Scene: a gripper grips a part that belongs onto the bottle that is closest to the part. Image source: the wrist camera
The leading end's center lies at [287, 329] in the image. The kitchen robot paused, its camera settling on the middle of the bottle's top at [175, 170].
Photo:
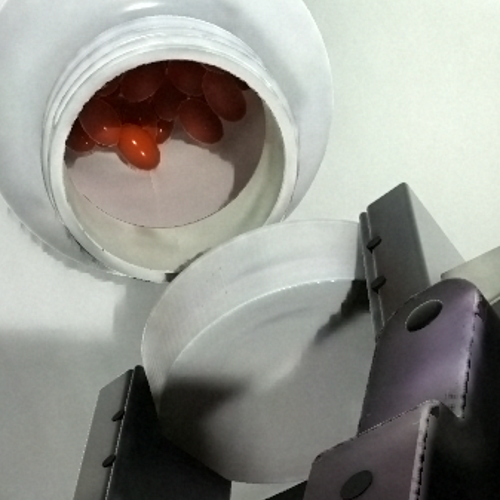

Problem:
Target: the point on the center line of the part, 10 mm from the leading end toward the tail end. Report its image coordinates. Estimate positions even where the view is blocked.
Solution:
[306, 383]

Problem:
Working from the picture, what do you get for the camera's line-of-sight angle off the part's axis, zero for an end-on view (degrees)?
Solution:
48°

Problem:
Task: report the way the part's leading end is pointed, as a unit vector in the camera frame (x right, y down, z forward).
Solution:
[-0.23, -0.72, 0.65]

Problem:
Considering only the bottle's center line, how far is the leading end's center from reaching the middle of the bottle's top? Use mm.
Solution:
18.1 mm

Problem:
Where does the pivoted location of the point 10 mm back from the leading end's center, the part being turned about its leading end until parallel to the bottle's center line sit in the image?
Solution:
[301, 364]

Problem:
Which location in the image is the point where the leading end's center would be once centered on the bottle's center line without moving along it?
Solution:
[190, 219]

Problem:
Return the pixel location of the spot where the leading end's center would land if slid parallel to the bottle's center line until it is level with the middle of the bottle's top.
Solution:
[265, 274]

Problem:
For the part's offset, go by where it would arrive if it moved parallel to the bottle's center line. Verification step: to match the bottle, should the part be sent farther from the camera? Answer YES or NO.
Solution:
NO

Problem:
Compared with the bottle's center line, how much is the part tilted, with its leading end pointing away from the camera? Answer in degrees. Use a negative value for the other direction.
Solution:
-20

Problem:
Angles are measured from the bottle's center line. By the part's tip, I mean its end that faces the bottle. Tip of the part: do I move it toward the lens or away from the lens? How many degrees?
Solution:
Away from the lens, 20°

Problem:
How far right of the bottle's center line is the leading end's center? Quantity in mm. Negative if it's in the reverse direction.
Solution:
7.1

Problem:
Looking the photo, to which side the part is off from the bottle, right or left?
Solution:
Right
